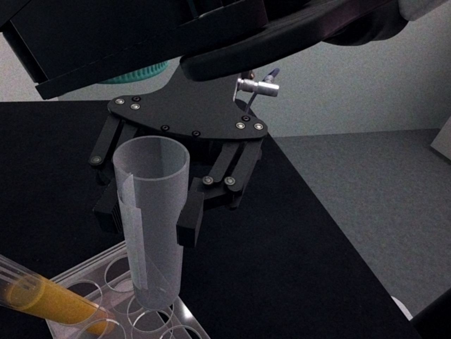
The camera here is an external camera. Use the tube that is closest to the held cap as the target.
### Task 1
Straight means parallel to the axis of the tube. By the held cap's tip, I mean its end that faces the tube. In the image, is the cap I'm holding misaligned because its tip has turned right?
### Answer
Yes

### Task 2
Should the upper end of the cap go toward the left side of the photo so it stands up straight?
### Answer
No

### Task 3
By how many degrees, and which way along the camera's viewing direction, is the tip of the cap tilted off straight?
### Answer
2° away from the camera

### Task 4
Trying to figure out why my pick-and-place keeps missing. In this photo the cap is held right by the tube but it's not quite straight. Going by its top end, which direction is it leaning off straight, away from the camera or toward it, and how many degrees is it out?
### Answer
Toward the camera, 2°

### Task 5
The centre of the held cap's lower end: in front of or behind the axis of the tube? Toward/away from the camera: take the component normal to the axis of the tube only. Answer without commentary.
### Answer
behind

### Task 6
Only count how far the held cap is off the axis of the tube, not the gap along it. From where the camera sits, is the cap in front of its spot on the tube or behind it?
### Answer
behind

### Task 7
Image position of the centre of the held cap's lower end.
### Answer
[116, 61]

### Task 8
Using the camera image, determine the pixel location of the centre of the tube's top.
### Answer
[152, 155]

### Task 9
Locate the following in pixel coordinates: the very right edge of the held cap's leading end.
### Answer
[169, 59]

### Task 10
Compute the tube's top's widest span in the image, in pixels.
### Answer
77 px

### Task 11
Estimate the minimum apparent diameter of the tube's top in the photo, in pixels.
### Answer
44 px

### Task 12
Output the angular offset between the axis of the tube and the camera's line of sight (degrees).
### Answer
53°

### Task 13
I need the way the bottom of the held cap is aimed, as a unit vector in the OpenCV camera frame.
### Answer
[-0.07, 0.75, 0.66]

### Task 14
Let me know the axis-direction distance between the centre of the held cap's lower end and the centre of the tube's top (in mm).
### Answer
31.4 mm

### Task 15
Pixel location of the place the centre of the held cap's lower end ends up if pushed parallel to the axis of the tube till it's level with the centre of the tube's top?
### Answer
[124, 141]
